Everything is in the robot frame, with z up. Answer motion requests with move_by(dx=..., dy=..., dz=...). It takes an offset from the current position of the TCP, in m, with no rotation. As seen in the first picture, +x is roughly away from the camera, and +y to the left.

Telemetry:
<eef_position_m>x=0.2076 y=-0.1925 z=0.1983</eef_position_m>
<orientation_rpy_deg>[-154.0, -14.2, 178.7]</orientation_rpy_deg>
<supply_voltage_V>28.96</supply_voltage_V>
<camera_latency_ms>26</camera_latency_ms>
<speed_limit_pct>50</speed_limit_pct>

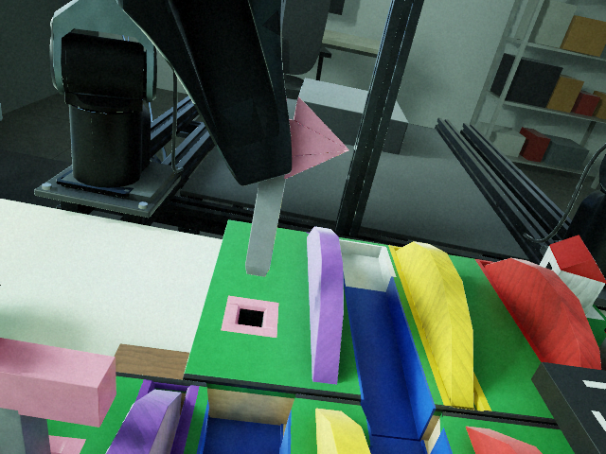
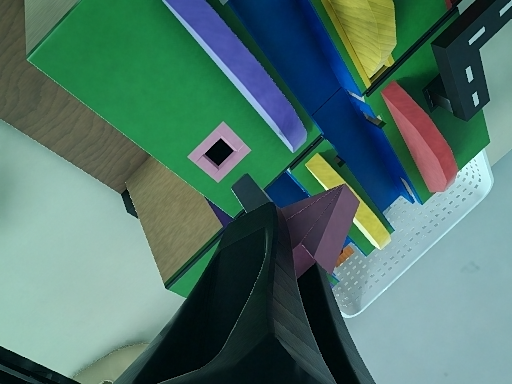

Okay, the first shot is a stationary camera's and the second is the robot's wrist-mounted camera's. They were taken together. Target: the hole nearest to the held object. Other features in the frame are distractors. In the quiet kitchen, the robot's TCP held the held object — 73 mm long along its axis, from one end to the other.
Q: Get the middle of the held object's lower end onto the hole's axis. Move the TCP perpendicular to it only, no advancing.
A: move_by(dx=0.0029, dy=-0.0010, dz=0.0000)
